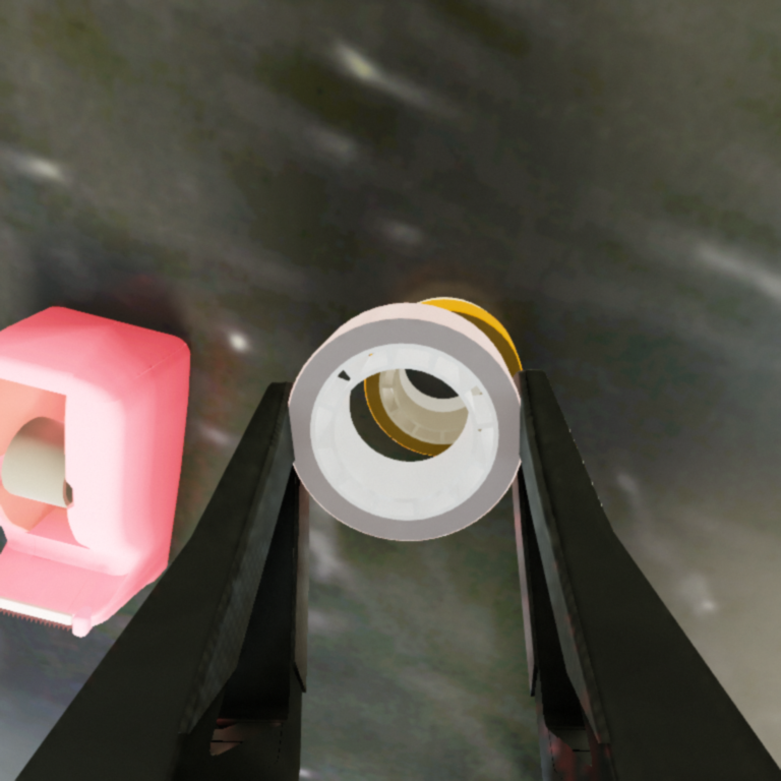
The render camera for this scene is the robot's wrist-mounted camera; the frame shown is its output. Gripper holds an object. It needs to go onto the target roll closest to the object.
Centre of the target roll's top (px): (442, 387)
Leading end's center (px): (408, 406)
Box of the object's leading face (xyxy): [306, 303, 513, 499]
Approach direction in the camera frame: [0.09, -0.37, 0.93]
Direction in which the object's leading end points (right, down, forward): [0.09, -0.29, 0.95]
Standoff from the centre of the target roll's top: 32 mm
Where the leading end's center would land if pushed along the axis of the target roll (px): (415, 359)
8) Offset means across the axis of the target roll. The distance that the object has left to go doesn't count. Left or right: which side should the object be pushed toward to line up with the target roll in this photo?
right
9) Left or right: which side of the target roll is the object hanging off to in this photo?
left
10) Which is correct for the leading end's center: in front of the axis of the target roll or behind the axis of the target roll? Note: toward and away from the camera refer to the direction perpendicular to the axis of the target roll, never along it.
In front
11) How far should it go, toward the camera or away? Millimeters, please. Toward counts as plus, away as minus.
-7 mm
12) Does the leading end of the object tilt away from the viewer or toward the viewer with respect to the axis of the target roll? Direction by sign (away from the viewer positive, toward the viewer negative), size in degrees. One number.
+5
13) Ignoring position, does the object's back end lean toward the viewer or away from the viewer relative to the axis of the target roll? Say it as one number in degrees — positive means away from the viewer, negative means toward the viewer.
-5
